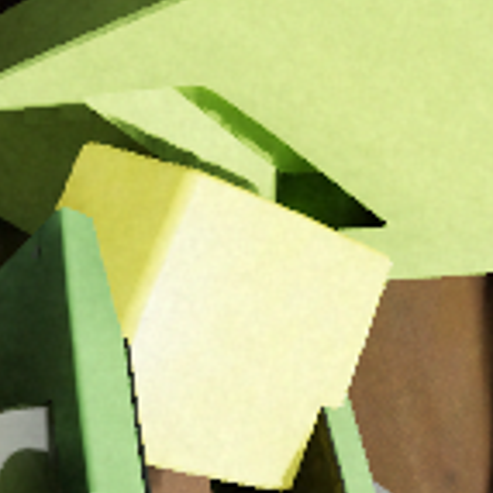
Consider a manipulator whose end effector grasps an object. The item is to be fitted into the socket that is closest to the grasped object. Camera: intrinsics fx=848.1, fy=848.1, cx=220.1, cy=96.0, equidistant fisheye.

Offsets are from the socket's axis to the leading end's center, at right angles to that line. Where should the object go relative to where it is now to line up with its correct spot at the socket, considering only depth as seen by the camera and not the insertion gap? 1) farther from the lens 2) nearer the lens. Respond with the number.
1
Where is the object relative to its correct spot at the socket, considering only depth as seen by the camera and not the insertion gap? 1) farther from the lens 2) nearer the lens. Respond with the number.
2
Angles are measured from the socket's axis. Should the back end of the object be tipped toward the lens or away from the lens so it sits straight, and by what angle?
Toward the lens, 17°
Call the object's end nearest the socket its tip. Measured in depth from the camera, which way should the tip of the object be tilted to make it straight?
Away from the camera
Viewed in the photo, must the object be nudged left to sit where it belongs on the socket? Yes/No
Yes
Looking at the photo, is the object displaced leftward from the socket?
No
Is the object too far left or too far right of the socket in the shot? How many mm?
Right, 2 mm
